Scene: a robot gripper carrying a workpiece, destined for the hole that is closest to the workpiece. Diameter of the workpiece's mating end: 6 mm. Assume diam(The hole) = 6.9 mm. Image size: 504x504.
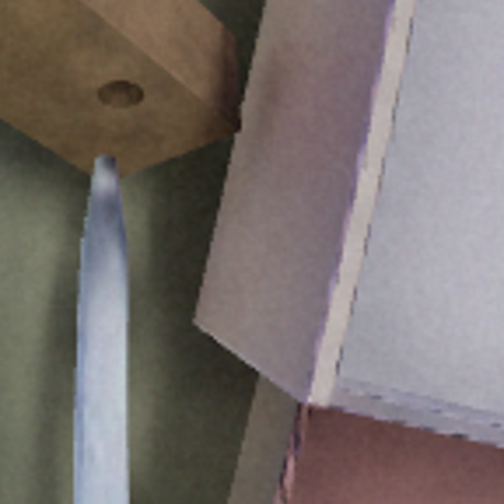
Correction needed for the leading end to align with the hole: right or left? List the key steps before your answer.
Leading end at (105, 161), hole at (120, 94)
Gap along the axis ≈ 6.6 mm
Pushed straight in, it lands at (106, 125)
Its miss has a component of 13.6 px left
Scale that way ≈ 6.76 px/mm
Offset = 13.6 / 6.76 = 2.0 mm
Final answer: Right
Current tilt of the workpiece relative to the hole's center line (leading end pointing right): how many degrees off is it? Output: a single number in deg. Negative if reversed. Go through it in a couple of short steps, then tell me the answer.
Leading end at (105, 161)
30 mm back along its center line: (104, 340)
If it were straight, that would be at (102, 349)
The difference has a component of 2.4 px right
At about 7.46 px/mm, that's 2.4 / 7.46 = 0.3 mm
Its rear end leans asin(0.3 / 30) = 1° that way, so its leading end points left
Final answer: -1
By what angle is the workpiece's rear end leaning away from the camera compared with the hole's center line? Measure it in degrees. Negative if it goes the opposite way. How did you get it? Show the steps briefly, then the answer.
If it were straight, the workpiece would be seen about 58° from end-on
It's seen about 52° from end-on
Its rear end leans 58 - 52 = 6° closer to the camera, so its leading end points farther from the camera
Final answer: -6
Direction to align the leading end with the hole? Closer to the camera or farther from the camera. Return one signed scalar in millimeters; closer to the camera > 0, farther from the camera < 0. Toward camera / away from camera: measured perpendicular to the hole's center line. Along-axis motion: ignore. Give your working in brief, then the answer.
Leading end at (105, 161), hole at (120, 94)
Gap along the axis ≈ 6.6 mm
Pushed straight in, it lands at (106, 125)
Its miss has a component of 30.6 px farther from the camera
Scale that way ≈ 3.87 px/mm
Offset = 30.6 / 3.87 = 7.9 mm
Final answer: +7.9
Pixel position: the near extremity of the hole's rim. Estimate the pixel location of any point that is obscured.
(121, 80)
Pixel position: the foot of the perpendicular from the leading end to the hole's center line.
(120, 132)
